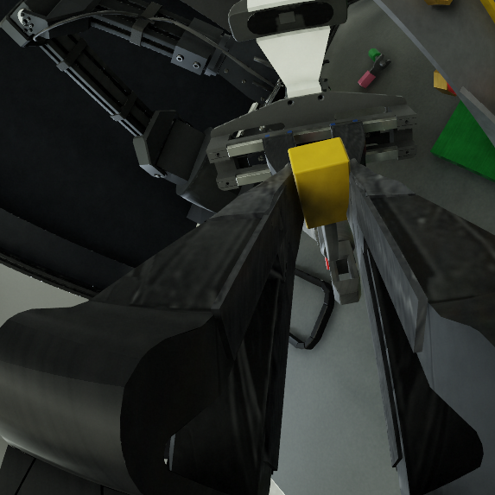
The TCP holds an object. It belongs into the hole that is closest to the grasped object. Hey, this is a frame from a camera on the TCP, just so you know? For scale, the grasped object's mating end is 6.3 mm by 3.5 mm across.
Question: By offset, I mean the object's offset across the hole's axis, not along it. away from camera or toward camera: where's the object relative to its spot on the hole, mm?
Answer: away from camera, 2.6 mm

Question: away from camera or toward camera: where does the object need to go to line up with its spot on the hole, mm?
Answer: toward camera, 2.6 mm

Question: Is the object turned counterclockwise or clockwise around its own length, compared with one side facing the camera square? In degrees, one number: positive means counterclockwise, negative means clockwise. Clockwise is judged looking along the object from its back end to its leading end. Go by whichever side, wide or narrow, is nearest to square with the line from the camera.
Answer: +6

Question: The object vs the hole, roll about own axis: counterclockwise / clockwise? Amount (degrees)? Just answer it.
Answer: 4 degrees counterclockwise

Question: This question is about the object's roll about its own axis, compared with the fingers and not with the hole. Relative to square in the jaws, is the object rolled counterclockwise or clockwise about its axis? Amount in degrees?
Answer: 11 degrees counterclockwise

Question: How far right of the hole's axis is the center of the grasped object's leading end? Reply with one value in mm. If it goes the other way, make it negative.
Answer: -2.9

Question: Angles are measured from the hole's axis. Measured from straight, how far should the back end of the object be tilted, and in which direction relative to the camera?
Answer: 20°, away from the camera

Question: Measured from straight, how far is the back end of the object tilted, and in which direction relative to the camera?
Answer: 20°, toward the camera
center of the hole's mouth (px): (343, 267)
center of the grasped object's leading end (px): (332, 255)
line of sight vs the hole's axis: 44 degrees
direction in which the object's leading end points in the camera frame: [0.13, 0.57, 0.81]
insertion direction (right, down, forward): [0.16, 0.81, 0.57]
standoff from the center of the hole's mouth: 3.5 mm
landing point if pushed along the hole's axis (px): (334, 263)
